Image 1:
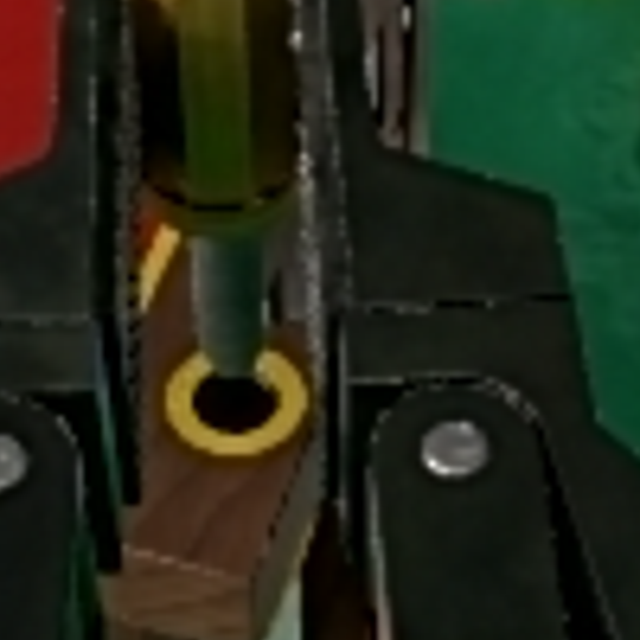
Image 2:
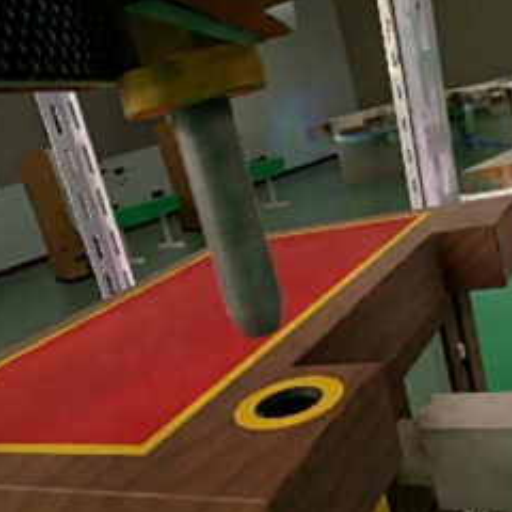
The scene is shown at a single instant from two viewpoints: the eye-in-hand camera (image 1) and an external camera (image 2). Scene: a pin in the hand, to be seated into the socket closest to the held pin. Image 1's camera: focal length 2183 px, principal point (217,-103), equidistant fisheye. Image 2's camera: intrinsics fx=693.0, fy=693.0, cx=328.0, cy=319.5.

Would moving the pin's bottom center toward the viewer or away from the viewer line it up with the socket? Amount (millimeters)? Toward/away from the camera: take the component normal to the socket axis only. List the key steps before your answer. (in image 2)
Image 2: bottom at (262,332), socket at (288,401)
Image 1: bottom at (233,362), socket at (235,398)
Let g be the gap along the axis, d the offset away from image 2's camera, and s the offset to the right in image 2
s ≈ -0.7 mm
In image 2 it looks 7.8 mm out along the axis: 0.92 g + 0.39 d = 7.8
In image 1 it looks 3.3 mm out along the axis: 0.6 g + 0.78 d + 0.18 s = 3.3
Solving: g = 9.8 mm, d = -3.2 mm
=> away, 3.2 mm

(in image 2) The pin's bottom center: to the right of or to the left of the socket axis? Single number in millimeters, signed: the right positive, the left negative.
-0.7
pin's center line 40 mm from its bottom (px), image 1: (214,35)
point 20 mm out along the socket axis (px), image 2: (241,234)
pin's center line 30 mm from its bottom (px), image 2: (181,38)
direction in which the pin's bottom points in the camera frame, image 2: [0.23, 0.93, 0.28]
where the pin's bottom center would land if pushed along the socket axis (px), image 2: (285,413)
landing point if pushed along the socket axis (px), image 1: (238,426)
